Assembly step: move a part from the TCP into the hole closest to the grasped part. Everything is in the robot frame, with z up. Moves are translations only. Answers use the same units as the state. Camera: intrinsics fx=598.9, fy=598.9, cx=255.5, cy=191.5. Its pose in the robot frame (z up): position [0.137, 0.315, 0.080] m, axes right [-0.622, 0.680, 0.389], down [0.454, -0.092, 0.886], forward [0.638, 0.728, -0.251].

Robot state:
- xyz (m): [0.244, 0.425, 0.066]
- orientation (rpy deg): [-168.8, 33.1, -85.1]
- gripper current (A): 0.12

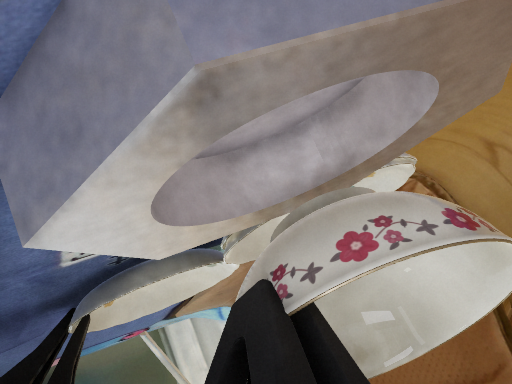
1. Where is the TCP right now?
[0.244, 0.425, 0.066]
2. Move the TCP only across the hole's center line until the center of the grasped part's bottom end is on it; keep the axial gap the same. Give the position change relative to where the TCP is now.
[-0.019, -0.025, 0.000]
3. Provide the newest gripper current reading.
0.12 A
